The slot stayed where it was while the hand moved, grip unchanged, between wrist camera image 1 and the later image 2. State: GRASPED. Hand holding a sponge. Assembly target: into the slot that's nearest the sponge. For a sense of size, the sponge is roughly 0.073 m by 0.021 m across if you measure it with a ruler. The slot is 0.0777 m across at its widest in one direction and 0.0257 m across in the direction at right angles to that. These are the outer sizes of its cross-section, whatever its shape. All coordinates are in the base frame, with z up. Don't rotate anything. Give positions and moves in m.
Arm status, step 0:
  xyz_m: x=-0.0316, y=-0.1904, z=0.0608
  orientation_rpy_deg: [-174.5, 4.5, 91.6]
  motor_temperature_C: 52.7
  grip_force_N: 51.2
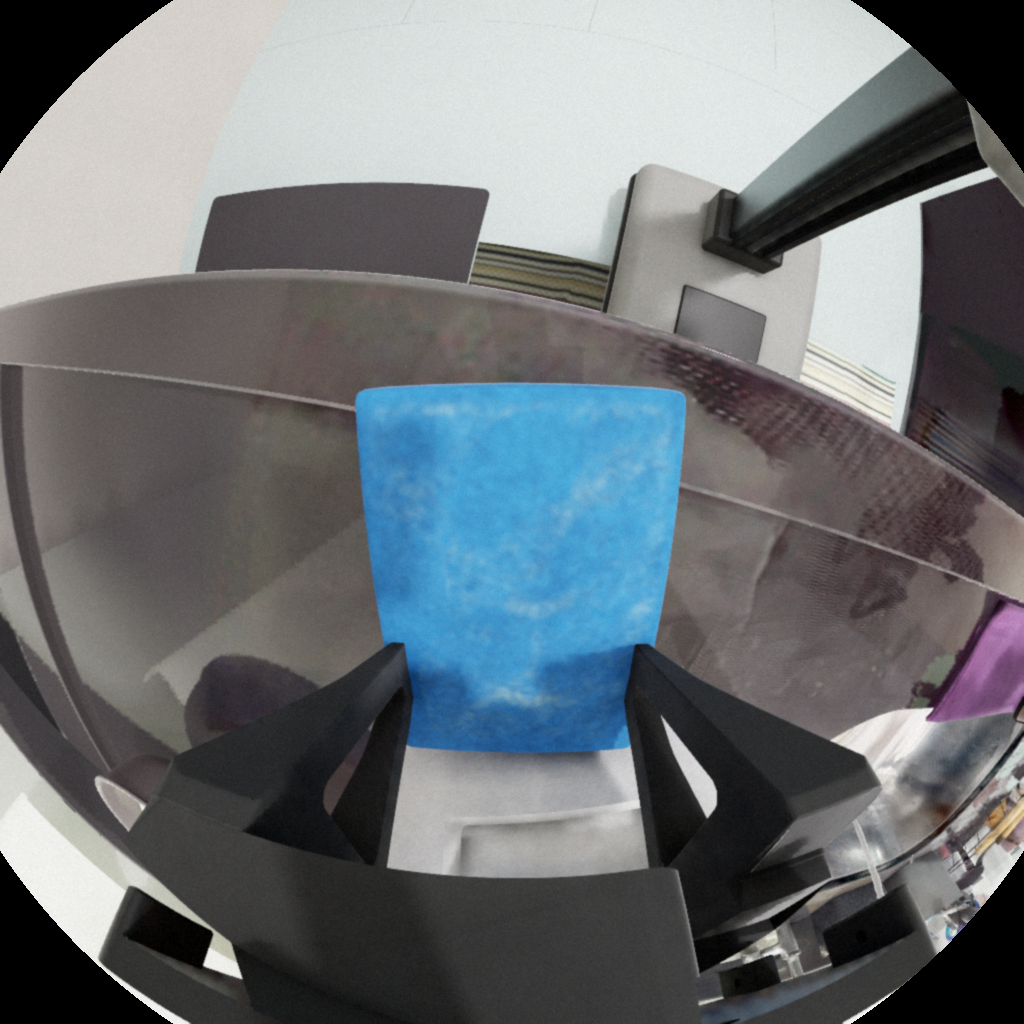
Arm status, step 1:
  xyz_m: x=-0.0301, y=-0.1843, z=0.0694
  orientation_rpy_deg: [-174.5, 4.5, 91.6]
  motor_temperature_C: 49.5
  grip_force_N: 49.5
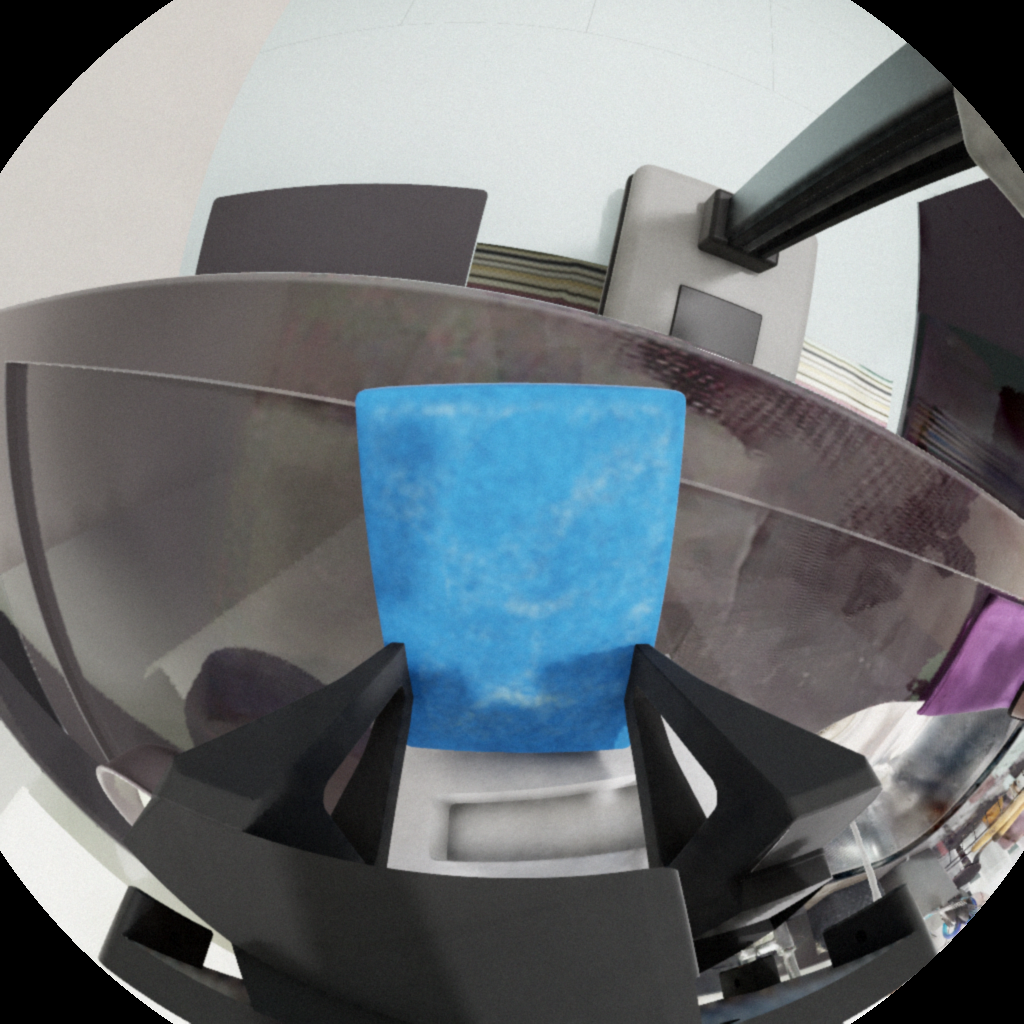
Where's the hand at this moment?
x=-0.0301, y=-0.1843, z=0.0694
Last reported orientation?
[-174.5, 4.5, 91.6]
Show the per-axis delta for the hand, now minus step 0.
x=0.0015, y=0.0061, z=0.0086
